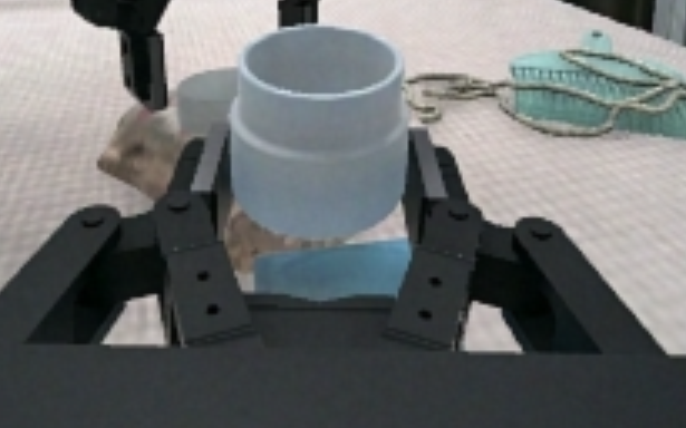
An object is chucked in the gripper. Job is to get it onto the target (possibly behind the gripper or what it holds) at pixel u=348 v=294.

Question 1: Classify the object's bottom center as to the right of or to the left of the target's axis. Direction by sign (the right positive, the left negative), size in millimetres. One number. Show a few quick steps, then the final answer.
Bottom at [318, 182], target at [348, 294]
Gap along the axis ≈ 28.4 mm
Pushed straight on, it lands at [320, 268]
Its miss has a component of 28.2 px to the left
Scale that way ≈ 3.41 px/mm
Offset = 28.2 / 3.41 = 8.3 mm
So: -8.3

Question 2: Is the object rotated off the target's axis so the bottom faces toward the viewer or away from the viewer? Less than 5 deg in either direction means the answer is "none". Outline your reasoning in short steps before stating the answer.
If it were straight, the object would be seen about 61° from end-on
It's seen about 54° from end-on
Its top leans 61 - 54 = 7° toward the viewer, so its bottom points away from the viewer
So: away

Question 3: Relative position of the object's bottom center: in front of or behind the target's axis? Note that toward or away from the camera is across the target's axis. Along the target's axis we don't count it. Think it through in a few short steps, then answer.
Bottom at [318, 182], target at [348, 294]
Gap along the axis ≈ 28.4 mm
Pushed straight on, it lands at [320, 268]
Its miss has a component of 26.9 px away from the viewer
Scale that way ≈ 2.17 px/mm
Offset = 26.9 / 2.17 = 12.4 mm
So: behind

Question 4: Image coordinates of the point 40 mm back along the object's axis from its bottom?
[320, 59]

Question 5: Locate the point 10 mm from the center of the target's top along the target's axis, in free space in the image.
[348, 263]
